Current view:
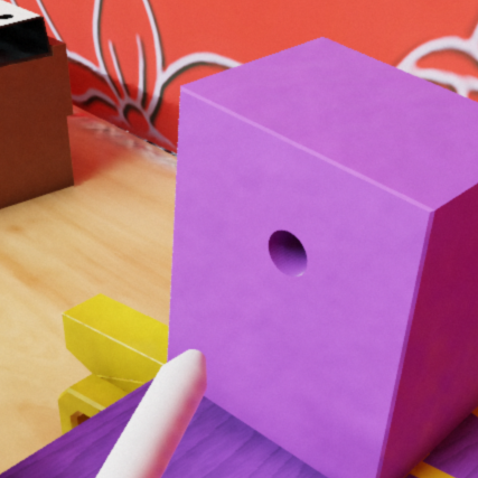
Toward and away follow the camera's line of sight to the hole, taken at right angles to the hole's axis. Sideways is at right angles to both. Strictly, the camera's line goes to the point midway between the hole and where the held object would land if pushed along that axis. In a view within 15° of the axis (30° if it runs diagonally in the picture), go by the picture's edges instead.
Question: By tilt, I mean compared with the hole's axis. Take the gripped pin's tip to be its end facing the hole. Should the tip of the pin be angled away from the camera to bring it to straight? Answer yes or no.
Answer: no
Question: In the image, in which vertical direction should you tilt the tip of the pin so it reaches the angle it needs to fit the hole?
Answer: Down
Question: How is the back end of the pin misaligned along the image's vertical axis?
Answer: Tilted down
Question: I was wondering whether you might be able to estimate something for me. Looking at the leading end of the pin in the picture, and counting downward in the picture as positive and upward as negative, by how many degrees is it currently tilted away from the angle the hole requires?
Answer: -19°
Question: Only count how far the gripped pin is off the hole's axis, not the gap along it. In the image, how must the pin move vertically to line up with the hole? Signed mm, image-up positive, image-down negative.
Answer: +7.2 mm
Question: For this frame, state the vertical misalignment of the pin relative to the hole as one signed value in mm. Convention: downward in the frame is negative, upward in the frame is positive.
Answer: -7.2 mm
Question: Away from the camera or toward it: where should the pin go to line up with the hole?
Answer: Away from it
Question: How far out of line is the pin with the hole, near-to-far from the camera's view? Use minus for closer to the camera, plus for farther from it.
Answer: -1.8 mm
